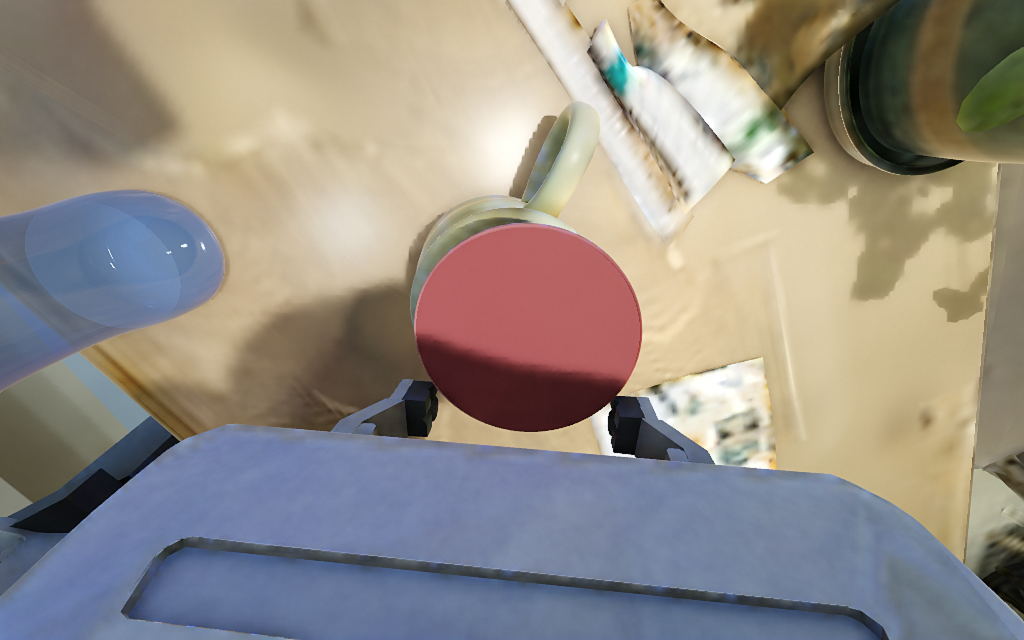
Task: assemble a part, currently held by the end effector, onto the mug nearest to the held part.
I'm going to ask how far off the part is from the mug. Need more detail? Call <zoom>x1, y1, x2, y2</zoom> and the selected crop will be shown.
<zoom>260, 10, 710, 460</zoom>
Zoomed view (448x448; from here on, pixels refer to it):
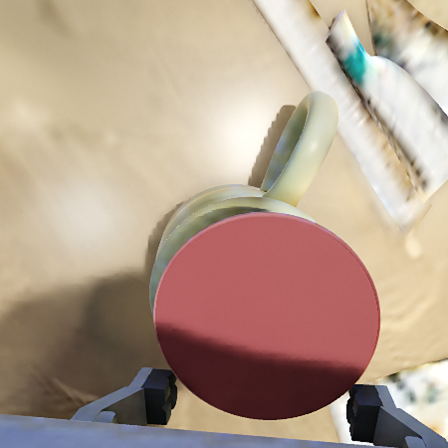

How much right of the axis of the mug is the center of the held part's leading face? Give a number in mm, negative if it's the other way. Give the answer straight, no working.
2.0

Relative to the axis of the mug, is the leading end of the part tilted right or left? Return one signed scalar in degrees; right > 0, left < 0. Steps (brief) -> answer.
Leading end at [264, 325]
10 mm back along its center line: [263, 336]
If it were straight, that would be at [268, 336]
The difference has a component of 5.3 px left
At about 2.64 px/mm, that's 5.3 / 2.64 = 2.0 mm
Its rear end leans asin(2.0 / 10) = 12° that way, so its leading end points right
Answer: 12

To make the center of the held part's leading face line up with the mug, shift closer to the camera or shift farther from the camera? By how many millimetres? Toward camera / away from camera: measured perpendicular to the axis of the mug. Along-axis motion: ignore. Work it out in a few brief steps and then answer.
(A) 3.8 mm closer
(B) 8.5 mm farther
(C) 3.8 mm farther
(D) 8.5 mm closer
Leading end at [264, 325], mug at [251, 302]
Gap along the axis ≈ 35.6 mm
Pushed straight on, it lands at [252, 294]
Its miss has a component of 7.1 px closer to the camera
Scale that way ≈ 1.88 px/mm
Offset = 7.1 / 1.88 = 3.8 mm
Answer: C

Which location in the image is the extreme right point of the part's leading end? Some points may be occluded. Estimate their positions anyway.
[376, 293]

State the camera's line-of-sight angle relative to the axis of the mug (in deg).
23°

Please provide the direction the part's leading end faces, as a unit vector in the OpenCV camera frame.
[0.08, -0.38, 0.92]
